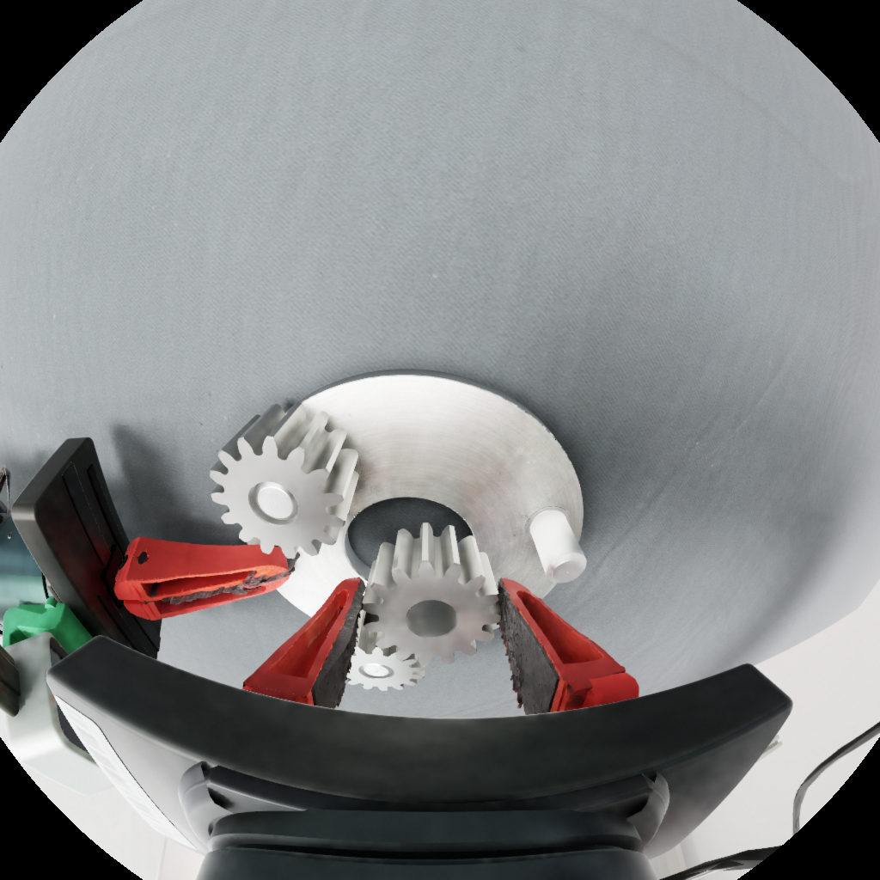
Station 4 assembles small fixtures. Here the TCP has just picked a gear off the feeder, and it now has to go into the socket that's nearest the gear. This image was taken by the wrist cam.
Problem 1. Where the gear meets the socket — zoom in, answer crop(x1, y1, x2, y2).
crop(300, 380, 570, 650)
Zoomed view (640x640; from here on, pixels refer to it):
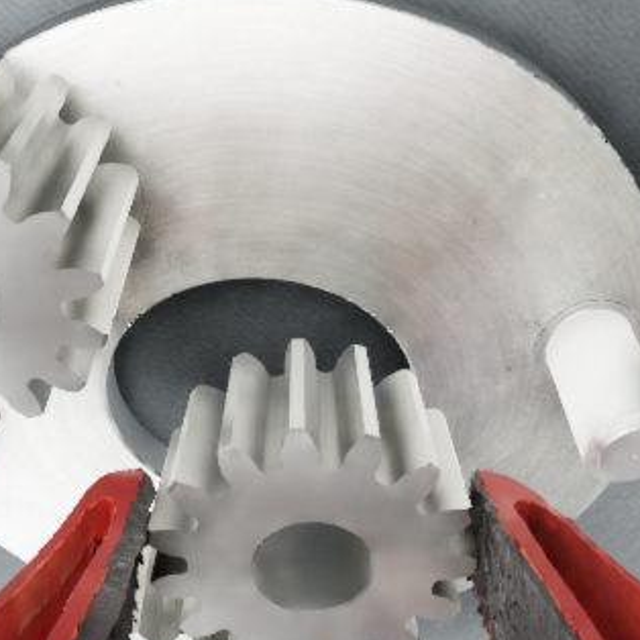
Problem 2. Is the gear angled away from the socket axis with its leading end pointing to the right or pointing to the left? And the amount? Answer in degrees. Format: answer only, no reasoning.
1° right
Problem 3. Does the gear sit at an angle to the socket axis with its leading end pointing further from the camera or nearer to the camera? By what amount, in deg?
14° further
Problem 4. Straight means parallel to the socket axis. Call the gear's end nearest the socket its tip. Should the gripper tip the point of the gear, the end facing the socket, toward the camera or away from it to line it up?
Toward the camera
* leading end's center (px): [310, 462]
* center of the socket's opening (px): [259, 406]
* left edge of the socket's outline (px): [105, 399]
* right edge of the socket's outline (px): [415, 406]
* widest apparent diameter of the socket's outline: 311 px
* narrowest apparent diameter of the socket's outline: 224 px
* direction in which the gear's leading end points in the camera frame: [-0.03, -0.21, 0.98]
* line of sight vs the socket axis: 43°
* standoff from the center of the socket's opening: 12.8 mm
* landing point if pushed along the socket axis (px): [309, 405]
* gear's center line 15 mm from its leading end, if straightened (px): [312, 539]
